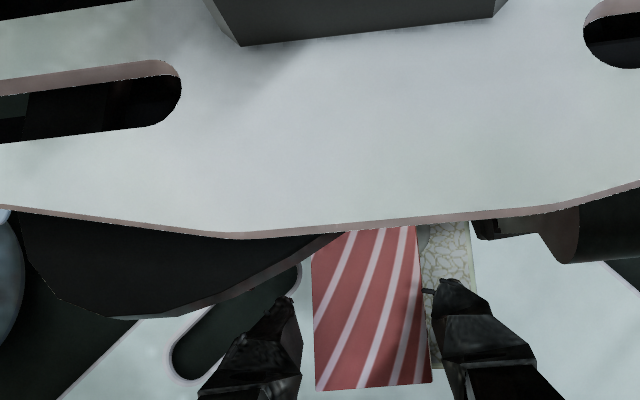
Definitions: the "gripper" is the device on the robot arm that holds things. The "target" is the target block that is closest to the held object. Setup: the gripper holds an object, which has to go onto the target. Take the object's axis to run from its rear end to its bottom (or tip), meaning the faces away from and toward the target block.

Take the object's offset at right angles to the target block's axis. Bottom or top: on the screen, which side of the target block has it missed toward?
bottom
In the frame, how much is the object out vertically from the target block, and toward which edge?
1.4 mm, toward the bottom edge
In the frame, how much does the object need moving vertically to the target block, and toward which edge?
1.4 mm, toward the top edge
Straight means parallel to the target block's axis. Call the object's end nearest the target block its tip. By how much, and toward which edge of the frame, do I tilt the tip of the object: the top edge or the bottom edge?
5° toward the top edge
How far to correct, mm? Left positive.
-7.4 mm
